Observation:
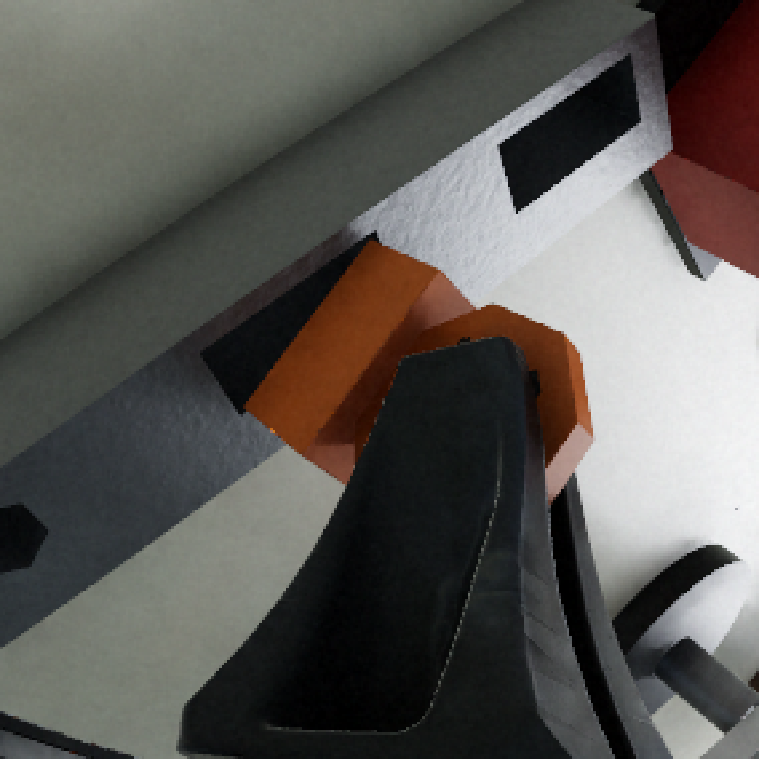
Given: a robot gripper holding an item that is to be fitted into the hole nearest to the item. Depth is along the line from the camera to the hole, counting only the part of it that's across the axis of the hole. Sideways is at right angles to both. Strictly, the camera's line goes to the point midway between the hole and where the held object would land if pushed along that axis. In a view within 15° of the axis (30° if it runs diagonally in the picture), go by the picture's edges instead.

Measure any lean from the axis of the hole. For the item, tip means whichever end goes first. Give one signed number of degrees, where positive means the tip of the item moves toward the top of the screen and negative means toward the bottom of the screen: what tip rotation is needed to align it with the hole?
7
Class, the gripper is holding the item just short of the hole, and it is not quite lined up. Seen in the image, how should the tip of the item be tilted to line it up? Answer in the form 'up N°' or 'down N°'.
up 7°
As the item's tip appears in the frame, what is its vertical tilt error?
Tip tilted down
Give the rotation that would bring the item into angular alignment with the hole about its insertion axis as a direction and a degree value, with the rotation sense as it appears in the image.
clockwise 16 deg
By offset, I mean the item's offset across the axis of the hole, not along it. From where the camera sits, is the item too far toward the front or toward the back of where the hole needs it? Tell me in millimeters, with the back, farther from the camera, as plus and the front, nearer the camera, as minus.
+5 mm
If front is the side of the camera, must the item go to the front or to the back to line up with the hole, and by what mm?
To the front, 5 mm.
